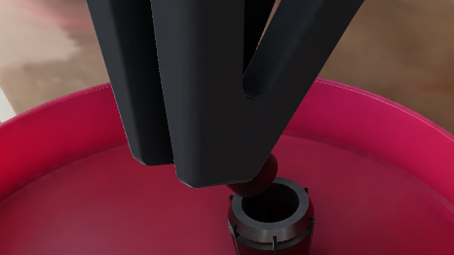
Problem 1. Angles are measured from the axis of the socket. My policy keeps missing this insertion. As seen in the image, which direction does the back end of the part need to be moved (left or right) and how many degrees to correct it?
Right, 26 degrees
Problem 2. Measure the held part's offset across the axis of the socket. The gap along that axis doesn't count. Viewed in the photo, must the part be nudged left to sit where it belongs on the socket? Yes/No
No
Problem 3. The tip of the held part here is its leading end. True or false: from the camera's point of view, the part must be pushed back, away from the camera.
False
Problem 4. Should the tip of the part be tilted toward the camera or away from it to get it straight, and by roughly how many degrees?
Toward the camera, 16°
